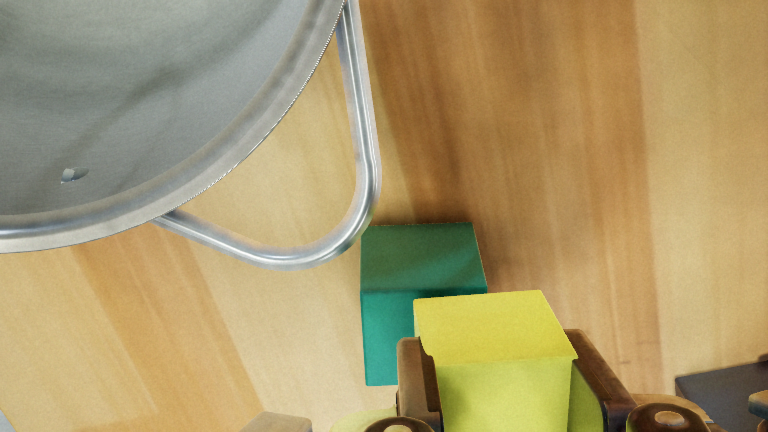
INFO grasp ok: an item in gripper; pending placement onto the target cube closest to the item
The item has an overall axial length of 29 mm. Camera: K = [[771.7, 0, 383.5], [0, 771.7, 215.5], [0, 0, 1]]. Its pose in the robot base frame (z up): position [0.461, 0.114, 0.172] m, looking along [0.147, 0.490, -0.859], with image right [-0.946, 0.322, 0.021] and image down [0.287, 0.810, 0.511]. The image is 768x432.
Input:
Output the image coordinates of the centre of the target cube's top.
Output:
(424, 339)
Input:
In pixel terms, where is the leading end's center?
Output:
(477, 349)
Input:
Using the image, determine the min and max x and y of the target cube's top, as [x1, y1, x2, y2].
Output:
[358, 286, 488, 388]
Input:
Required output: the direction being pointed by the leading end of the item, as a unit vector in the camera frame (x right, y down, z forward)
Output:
[-0.06, -0.35, 0.93]
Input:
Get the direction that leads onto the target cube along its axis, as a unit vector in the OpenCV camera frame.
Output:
[-0.02, -0.51, 0.86]
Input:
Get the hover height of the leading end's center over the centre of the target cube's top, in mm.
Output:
5 mm
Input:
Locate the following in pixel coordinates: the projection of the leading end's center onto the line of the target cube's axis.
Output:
(425, 353)
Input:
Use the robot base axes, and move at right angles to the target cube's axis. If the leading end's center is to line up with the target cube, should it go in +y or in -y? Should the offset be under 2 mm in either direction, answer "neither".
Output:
-y
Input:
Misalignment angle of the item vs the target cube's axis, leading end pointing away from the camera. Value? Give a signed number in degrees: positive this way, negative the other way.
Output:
10
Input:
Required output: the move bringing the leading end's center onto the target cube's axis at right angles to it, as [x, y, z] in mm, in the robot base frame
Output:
[11.7, -2.9, 0.0]
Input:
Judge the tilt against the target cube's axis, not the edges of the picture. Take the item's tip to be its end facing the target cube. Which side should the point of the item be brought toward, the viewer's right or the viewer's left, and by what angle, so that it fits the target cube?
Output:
The viewer's right, 4°
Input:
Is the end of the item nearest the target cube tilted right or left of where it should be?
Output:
left
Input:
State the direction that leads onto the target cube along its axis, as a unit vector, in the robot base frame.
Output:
[0.00, 0.00, -1.00]
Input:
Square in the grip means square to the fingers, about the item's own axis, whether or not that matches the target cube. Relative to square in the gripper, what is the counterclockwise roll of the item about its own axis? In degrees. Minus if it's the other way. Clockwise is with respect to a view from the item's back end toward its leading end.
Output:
1
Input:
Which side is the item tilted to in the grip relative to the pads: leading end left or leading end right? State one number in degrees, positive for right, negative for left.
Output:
1
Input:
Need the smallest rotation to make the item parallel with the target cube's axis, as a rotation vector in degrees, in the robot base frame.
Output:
[-9, 5, 0]
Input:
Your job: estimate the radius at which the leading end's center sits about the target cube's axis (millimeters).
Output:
12 mm
